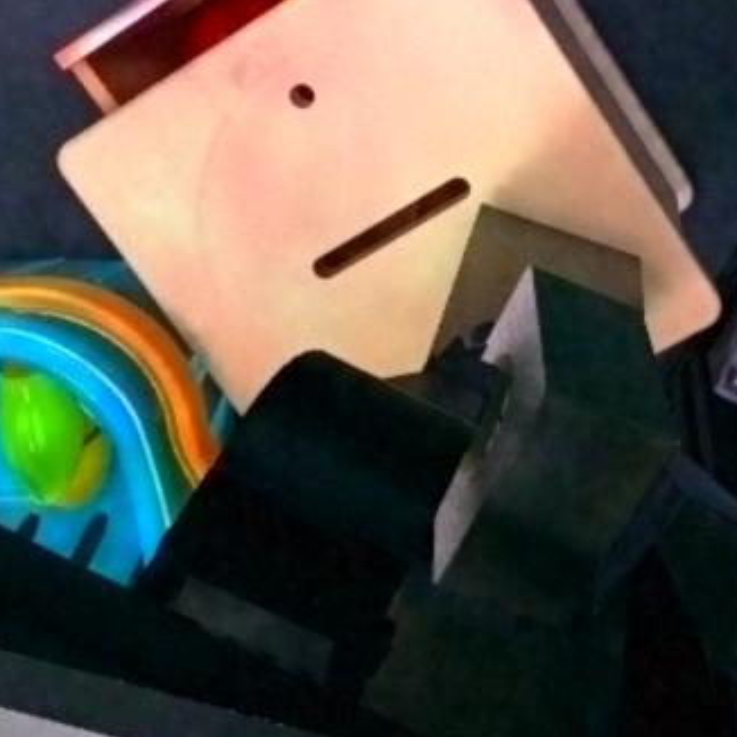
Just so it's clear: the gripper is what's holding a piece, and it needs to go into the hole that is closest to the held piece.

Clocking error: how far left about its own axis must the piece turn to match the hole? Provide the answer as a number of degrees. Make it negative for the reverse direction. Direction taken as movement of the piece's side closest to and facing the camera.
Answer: 9
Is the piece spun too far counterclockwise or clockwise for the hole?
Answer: Counterclockwise
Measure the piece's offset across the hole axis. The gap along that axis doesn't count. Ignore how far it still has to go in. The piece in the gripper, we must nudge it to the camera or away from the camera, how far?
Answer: Away from the camera, 2.2 mm.
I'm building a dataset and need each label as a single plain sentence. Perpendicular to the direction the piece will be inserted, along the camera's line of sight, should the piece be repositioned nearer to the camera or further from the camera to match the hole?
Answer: It should be repositioned further from the camera.
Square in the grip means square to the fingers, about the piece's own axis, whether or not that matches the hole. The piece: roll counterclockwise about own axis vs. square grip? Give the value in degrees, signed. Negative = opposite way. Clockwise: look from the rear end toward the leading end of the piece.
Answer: 10
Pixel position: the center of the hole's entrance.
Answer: [484, 541]
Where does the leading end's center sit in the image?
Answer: [494, 523]
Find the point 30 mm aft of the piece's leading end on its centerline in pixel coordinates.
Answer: [578, 380]
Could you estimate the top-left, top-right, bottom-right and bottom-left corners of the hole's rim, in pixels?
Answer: [436, 453], [557, 494], [544, 650], [395, 600]
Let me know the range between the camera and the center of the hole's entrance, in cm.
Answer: 19.9 cm
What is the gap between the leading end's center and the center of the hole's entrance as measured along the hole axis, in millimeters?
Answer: 5.5 mm
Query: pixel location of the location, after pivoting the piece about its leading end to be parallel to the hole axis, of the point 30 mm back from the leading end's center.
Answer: [553, 367]
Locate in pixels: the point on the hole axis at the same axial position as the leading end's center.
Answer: [494, 515]
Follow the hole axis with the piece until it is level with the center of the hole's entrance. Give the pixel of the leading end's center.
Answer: [484, 550]
